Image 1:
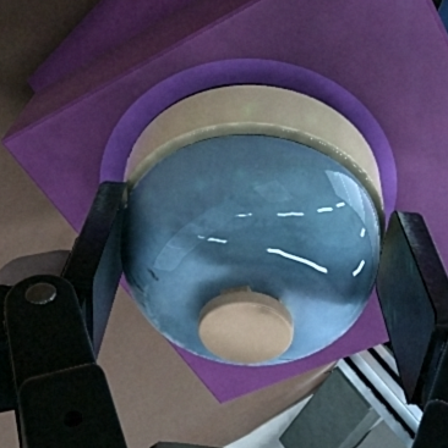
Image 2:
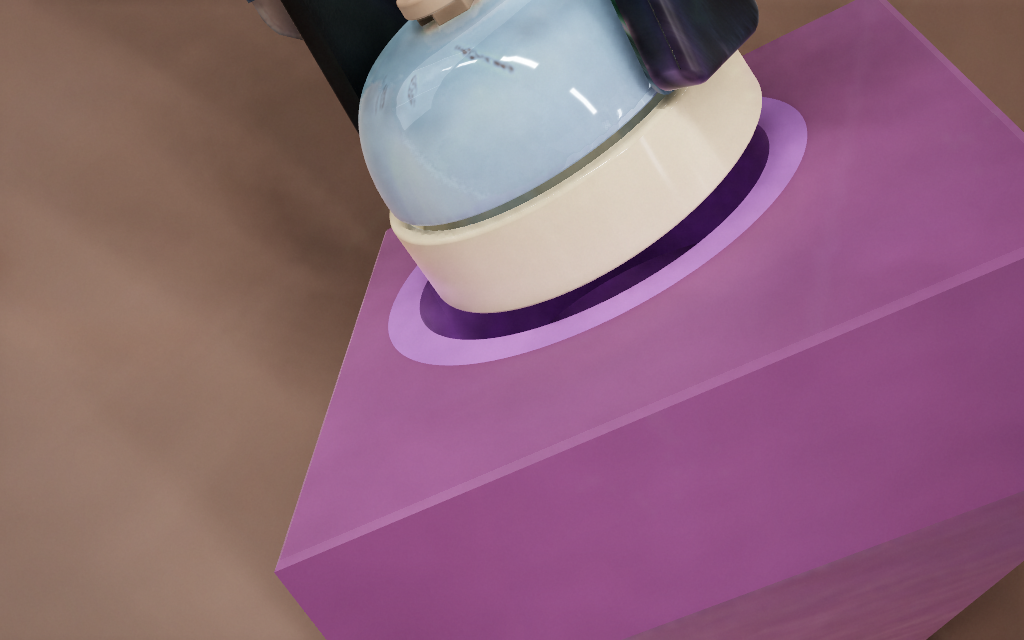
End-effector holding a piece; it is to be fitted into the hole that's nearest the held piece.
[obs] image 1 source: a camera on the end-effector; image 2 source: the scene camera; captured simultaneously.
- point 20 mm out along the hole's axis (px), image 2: [534, 122]
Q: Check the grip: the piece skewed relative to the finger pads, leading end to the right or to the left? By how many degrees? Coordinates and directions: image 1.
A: 0 degrees
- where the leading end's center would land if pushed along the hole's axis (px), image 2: [602, 205]
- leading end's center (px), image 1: [250, 192]
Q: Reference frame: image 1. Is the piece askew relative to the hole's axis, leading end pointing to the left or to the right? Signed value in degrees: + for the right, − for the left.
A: 2
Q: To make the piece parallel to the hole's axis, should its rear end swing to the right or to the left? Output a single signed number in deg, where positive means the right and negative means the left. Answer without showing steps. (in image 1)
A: 2
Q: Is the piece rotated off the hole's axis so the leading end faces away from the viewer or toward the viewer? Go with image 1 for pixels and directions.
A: toward
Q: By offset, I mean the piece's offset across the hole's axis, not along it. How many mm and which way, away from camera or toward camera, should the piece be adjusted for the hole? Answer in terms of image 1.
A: 4.4 mm away from the camera.
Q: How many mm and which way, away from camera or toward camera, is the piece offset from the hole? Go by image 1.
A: 4.4 mm toward the camera.
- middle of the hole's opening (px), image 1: [246, 196]
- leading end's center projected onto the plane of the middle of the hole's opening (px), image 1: [250, 182]
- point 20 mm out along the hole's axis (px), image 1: [246, 241]
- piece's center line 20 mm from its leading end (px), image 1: [248, 247]
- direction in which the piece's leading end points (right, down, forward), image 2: [0.54, 0.71, 0.45]
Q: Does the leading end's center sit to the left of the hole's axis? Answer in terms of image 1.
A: no
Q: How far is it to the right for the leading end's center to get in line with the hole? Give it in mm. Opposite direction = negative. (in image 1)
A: -1.1
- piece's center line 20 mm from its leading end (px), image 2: [529, 92]
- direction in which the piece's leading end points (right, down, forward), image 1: [0.07, -0.55, 0.83]
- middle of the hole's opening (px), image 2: [586, 219]
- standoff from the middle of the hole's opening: 4.9 mm
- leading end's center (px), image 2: [590, 182]
